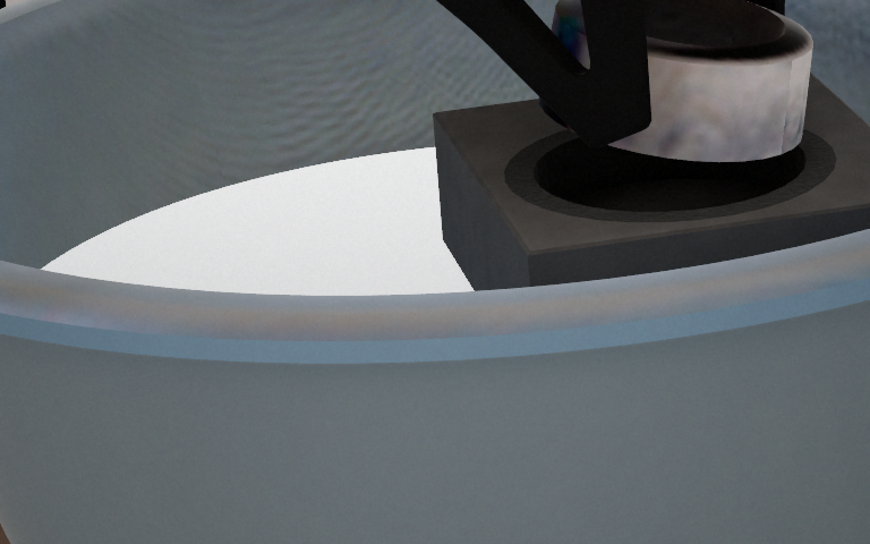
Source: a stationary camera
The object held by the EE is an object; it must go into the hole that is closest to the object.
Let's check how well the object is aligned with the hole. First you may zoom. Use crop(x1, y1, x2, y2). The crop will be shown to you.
crop(350, 0, 870, 520)
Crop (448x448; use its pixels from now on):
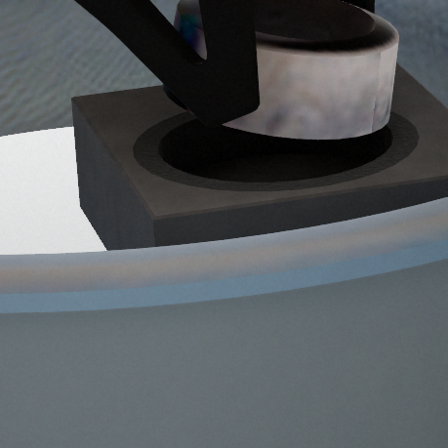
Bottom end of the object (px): (275, 99)
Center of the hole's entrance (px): (274, 141)
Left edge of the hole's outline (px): (156, 148)
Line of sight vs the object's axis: 72 degrees
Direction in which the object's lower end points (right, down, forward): [-0.12, 0.92, 0.37]
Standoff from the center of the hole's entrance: 8 mm
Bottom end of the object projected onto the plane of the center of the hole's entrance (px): (277, 130)

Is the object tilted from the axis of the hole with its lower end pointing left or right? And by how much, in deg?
11 degrees left

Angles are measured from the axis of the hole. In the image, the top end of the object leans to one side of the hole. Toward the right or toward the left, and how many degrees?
Toward the right, 11°

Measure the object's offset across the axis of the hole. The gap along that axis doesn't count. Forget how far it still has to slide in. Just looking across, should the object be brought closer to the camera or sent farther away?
closer

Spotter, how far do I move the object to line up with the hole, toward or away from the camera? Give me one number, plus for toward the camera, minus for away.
+9 mm

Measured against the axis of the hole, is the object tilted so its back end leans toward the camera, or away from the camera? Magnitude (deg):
0 degrees
